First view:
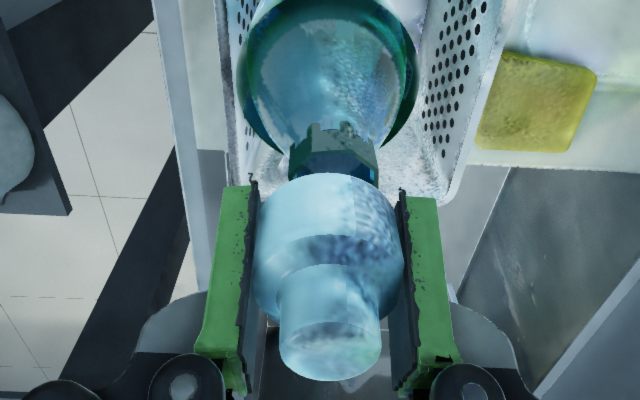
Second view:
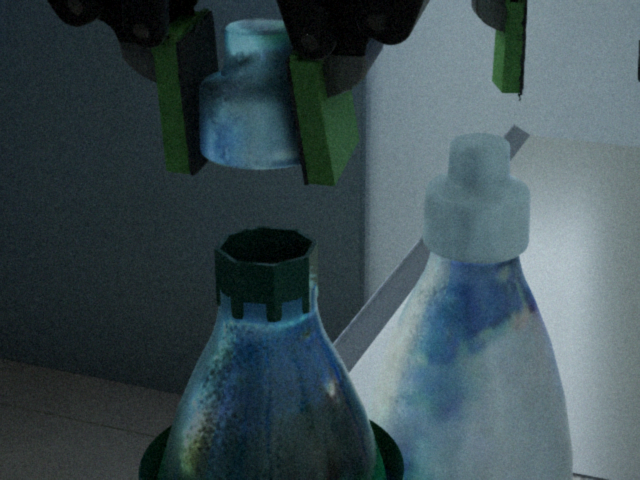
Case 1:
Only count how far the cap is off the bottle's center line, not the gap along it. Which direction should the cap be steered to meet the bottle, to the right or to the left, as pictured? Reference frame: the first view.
It should be steered to the right.
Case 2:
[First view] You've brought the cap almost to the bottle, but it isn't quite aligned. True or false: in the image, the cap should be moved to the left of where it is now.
False
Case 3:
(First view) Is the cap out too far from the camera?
No
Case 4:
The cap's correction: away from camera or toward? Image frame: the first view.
Away from the camera.
